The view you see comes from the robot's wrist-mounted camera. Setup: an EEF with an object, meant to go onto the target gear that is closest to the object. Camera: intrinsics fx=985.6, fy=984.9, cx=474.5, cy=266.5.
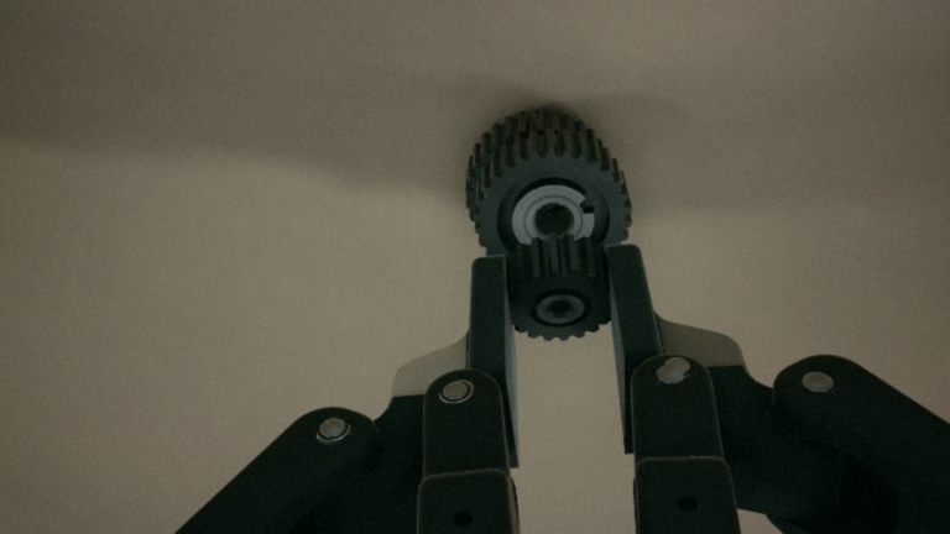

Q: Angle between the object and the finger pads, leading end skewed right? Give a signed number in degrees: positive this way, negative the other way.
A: -1

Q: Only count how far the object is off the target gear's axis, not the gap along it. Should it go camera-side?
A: Yes.

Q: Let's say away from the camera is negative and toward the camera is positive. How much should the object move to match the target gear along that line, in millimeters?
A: +3.4 mm

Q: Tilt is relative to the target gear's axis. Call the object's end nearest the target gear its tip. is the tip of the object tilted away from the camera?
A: no

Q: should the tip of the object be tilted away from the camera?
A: yes

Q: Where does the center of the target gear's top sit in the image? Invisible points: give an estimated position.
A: (552, 221)

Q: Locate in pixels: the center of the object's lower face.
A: (556, 269)

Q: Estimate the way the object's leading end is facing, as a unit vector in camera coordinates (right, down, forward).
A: [-0.02, -0.77, 0.64]

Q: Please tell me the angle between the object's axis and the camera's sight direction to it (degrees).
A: 51°

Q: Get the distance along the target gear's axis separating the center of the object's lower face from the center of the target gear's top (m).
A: 0.0134 m

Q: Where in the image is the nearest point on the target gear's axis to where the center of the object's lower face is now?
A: (555, 255)

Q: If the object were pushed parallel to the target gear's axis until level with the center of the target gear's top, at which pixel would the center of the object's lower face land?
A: (553, 235)
